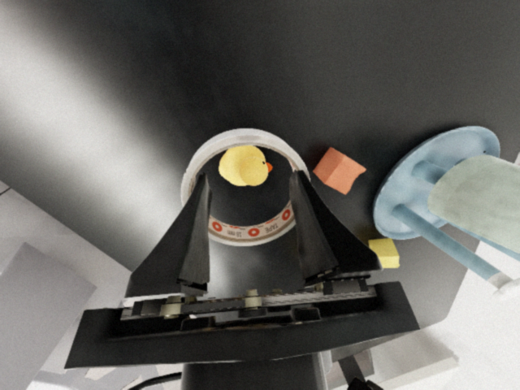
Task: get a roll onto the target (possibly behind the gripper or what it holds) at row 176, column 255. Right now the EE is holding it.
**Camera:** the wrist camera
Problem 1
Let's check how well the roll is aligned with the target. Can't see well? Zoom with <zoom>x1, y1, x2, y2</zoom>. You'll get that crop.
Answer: <zoom>160, 110, 330, 280</zoom>
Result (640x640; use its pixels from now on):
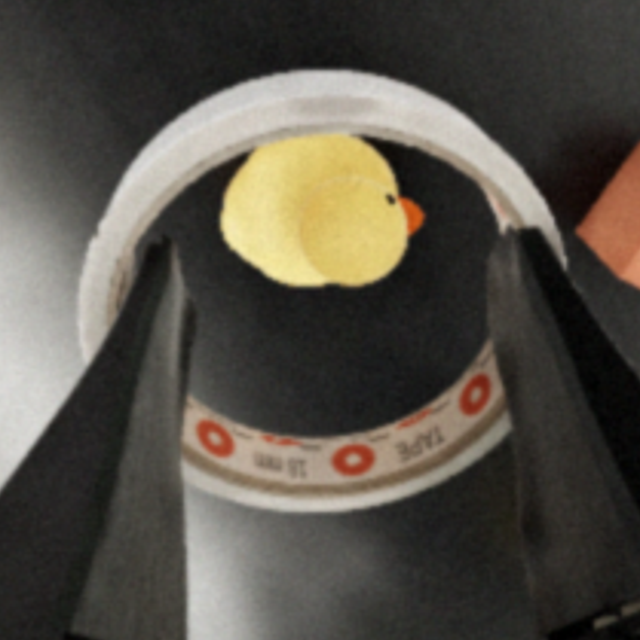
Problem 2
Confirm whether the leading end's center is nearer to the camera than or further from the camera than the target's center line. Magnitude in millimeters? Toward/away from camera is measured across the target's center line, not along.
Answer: 4.8 mm nearer
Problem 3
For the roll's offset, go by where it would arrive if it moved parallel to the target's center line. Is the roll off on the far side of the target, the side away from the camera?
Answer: No
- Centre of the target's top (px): [359, 252]
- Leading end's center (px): [328, 294]
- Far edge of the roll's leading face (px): [375, 448]
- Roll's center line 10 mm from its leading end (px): [333, 319]
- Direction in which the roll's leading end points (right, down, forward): [-0.16, -0.51, 0.84]
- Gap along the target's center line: 25.3 mm
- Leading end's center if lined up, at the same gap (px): [376, 302]
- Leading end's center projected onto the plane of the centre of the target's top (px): [317, 245]
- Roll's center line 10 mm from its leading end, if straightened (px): [333, 319]
